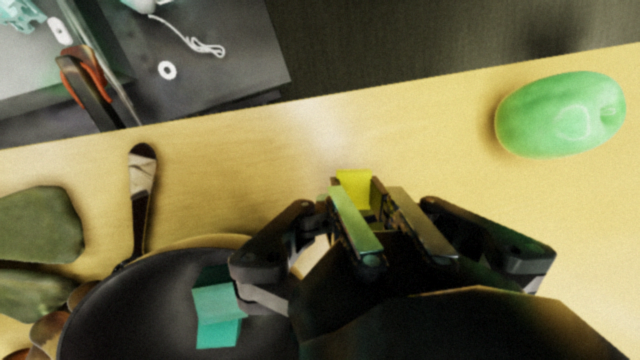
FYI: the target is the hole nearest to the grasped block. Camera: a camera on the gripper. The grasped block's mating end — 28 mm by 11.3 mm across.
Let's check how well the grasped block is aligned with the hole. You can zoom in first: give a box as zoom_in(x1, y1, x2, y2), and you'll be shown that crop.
zoom_in(290, 140, 400, 250)
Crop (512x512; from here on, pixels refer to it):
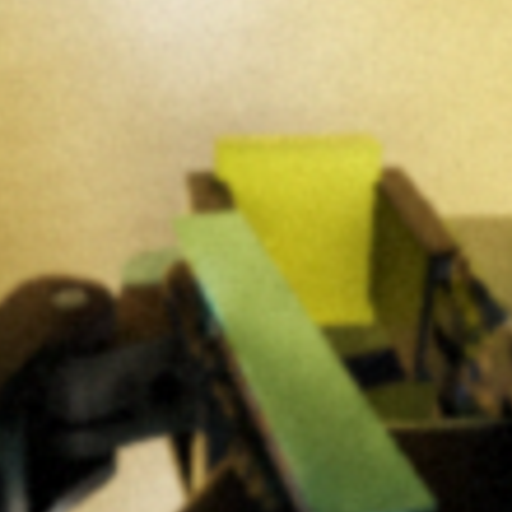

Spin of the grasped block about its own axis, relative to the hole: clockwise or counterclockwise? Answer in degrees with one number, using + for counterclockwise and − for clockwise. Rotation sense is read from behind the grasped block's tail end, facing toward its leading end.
-10.8

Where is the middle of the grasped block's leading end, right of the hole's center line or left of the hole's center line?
Left

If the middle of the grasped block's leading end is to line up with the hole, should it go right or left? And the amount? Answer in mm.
16.3 mm right

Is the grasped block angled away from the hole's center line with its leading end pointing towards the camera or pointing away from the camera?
Towards

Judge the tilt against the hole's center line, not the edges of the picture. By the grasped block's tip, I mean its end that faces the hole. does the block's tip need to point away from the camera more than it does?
yes

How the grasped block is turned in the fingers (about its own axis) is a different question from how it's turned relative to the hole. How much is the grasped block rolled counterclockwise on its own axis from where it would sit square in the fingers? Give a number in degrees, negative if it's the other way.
-5.2
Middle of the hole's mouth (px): (388, 365)
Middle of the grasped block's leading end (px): (290, 315)
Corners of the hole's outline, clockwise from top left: (303, 368), (447, 335), (478, 361), (324, 397)
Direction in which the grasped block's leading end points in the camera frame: [0.01, 0.98, 0.20]
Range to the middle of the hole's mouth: 18.5 cm
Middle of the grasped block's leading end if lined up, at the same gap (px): (380, 298)
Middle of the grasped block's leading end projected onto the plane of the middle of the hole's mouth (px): (300, 381)
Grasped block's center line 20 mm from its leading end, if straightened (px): (275, 211)
